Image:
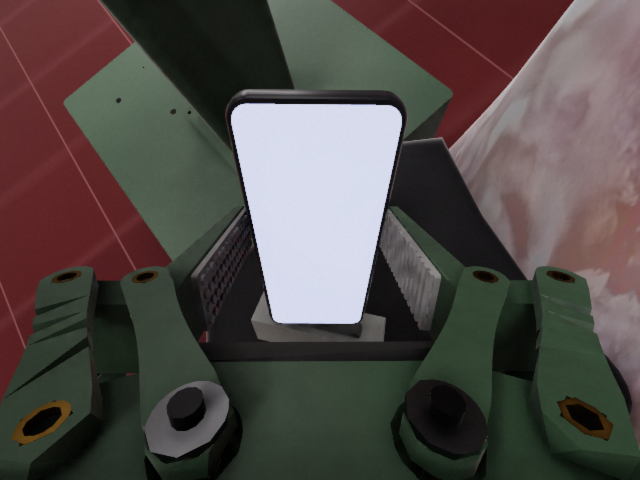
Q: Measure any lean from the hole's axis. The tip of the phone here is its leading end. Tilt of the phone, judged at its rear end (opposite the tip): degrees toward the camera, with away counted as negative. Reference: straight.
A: -3°

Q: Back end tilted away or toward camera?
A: away

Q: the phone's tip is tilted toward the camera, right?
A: yes

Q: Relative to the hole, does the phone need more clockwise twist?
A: Yes.

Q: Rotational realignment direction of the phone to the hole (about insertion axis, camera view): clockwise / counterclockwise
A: clockwise

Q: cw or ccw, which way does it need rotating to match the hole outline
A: cw

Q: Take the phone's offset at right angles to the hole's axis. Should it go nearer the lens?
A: No

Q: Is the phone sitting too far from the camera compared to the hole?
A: No
